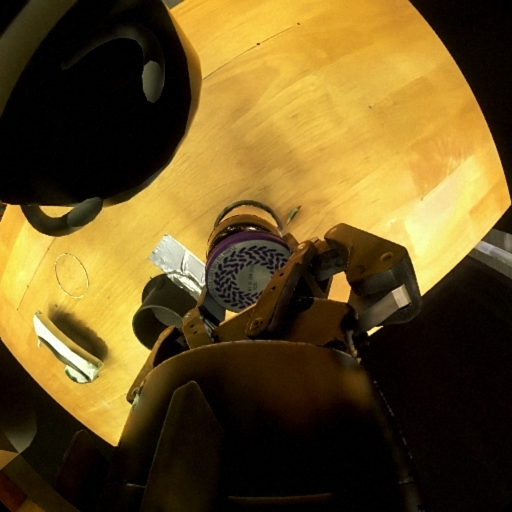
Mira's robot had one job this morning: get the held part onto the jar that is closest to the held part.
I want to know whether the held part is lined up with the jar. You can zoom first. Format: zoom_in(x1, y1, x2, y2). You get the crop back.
zoom_in(140, 150, 330, 340)
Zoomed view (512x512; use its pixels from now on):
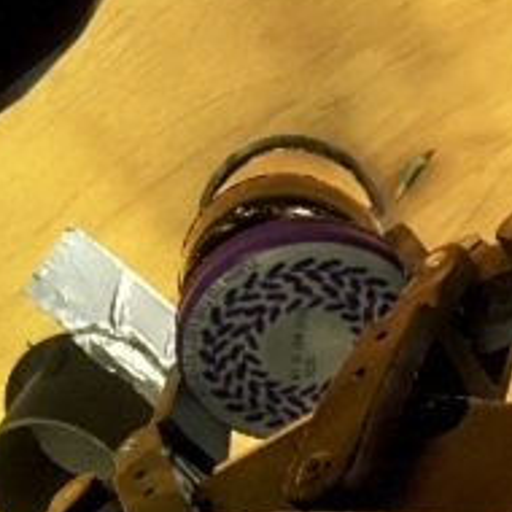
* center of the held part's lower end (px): (301, 331)
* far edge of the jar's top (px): (276, 410)
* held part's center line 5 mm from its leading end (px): (304, 342)
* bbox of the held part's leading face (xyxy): [173, 215, 423, 424]
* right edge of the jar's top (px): (387, 324)
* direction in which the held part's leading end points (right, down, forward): [-0.15, -0.52, 0.84]
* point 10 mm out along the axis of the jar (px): (280, 330)
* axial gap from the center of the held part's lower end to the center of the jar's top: 14.5 mm
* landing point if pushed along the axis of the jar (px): (302, 312)
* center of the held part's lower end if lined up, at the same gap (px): (280, 336)
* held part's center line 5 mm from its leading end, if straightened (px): (301, 338)
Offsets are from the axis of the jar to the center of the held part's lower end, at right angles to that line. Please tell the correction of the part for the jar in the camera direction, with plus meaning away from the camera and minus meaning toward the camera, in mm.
+2.0 mm
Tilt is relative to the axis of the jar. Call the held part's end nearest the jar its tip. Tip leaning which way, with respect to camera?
Toward the camera.
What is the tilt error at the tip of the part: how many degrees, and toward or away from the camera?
13° toward the camera
